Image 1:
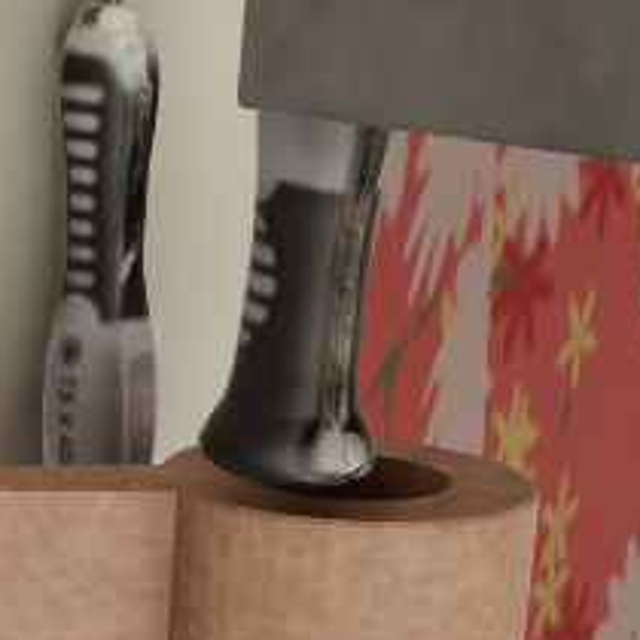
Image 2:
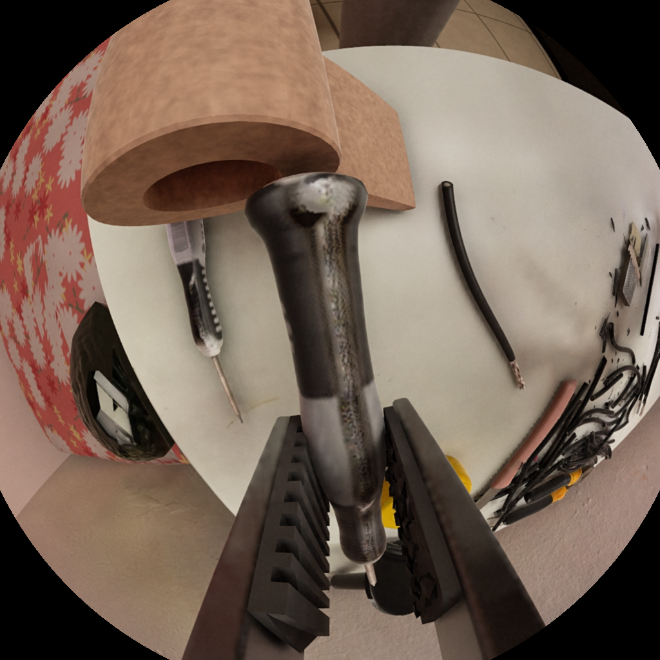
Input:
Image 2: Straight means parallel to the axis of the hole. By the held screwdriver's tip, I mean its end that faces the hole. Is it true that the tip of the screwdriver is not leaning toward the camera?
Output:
Yes
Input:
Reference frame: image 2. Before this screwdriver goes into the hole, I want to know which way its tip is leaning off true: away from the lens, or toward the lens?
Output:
Away from the lens
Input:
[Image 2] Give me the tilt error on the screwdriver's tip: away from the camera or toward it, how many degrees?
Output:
Away from the camera, 4°
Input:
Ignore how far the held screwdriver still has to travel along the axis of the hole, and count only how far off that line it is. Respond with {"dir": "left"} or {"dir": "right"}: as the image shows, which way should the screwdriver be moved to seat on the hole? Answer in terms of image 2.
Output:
{"dir": "left"}
